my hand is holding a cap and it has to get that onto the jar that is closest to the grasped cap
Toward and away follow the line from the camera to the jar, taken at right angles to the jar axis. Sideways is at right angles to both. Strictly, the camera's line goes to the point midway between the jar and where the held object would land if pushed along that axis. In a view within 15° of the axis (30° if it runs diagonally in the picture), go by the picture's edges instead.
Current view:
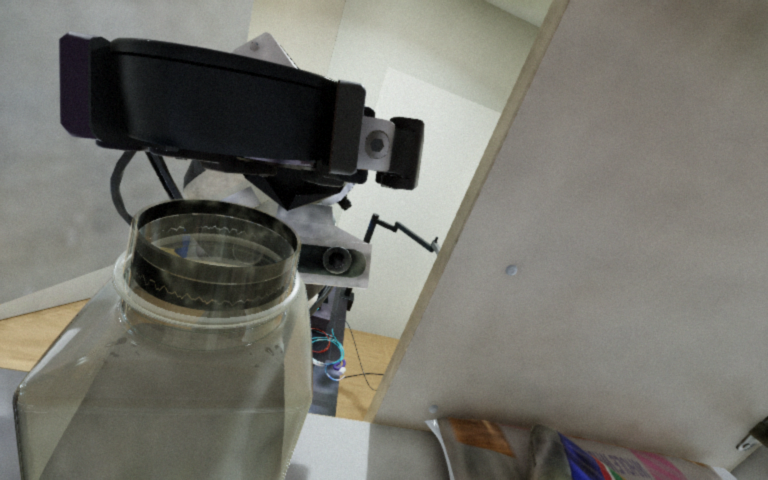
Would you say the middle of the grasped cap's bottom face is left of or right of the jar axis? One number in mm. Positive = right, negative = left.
+1
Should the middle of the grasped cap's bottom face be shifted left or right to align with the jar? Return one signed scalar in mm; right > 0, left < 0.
-1
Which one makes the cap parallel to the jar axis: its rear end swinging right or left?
right
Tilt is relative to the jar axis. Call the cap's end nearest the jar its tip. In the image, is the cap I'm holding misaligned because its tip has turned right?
Yes
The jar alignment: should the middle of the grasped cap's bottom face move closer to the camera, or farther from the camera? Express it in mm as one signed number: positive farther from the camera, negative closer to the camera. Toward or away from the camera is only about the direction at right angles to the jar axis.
+3
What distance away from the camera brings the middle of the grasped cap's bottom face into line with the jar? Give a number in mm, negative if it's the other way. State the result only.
+3
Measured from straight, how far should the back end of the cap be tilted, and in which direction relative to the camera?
6°, toward the camera
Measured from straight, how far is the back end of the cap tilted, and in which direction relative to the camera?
6°, away from the camera
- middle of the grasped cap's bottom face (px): (243, 143)
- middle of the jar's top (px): (226, 228)
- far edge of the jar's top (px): (231, 201)
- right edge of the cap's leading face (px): (337, 153)
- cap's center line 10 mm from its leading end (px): (244, 105)
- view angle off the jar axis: 64°
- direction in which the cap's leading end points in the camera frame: [-0.15, 0.93, 0.33]
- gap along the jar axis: 29 mm
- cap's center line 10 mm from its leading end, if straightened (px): (250, 107)
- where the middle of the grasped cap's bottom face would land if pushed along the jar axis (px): (227, 232)
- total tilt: 11°
